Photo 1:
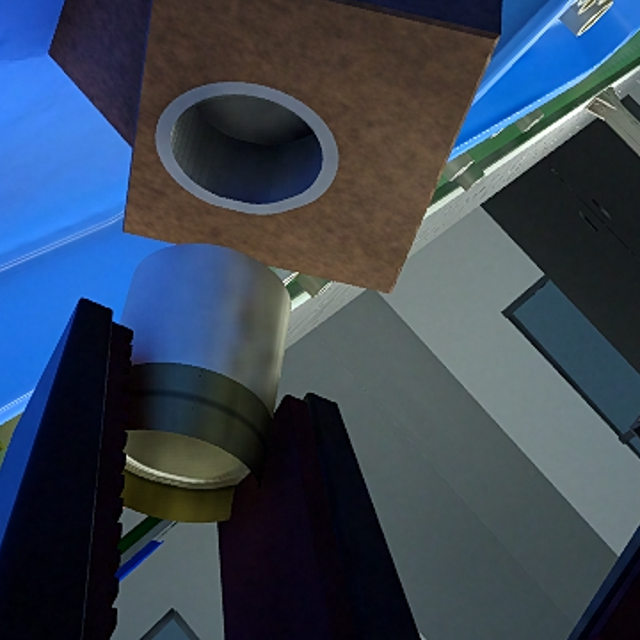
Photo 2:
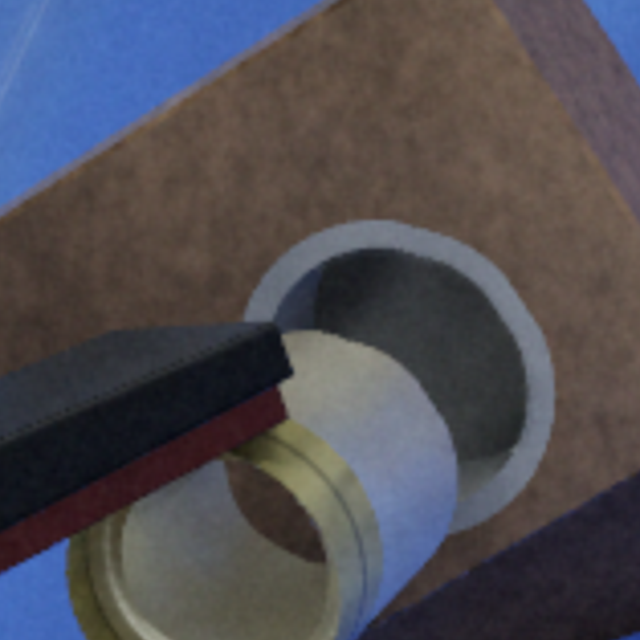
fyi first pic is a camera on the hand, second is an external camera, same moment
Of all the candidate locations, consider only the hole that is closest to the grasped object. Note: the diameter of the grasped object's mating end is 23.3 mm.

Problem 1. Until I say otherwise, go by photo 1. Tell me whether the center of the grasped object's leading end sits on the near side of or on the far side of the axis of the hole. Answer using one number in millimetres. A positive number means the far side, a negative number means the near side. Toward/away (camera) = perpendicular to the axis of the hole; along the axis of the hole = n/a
3
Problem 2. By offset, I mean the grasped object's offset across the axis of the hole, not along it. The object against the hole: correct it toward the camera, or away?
toward the camera
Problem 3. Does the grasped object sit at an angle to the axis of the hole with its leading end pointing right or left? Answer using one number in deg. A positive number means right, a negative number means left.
0
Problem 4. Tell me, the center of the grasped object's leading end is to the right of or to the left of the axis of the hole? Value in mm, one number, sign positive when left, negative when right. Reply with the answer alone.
0
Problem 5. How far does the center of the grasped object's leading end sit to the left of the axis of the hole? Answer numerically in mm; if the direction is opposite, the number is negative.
0
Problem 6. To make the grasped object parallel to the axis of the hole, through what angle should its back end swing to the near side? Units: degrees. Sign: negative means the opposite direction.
0
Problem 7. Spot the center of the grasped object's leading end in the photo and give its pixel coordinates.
(211, 294)
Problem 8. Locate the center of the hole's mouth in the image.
(246, 151)
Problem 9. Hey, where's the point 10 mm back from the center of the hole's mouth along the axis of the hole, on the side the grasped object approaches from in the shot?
(235, 198)
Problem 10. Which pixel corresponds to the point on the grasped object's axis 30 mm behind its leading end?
(170, 478)
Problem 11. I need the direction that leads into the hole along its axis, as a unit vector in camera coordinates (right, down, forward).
[0.16, -0.74, 0.65]
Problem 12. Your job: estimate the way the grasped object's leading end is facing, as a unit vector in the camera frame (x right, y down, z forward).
[0.16, -0.74, 0.65]
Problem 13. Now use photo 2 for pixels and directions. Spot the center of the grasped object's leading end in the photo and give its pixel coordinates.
(325, 464)
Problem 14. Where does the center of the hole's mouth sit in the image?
(394, 380)
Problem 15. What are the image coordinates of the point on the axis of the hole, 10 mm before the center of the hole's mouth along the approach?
(358, 417)
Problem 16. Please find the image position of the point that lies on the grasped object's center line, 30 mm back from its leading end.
(202, 585)
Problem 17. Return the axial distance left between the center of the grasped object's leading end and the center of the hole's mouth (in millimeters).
26 mm
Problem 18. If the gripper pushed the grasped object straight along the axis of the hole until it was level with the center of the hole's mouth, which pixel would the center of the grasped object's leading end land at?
(422, 365)
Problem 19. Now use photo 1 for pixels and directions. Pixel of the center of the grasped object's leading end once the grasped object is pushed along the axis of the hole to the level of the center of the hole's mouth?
(242, 164)
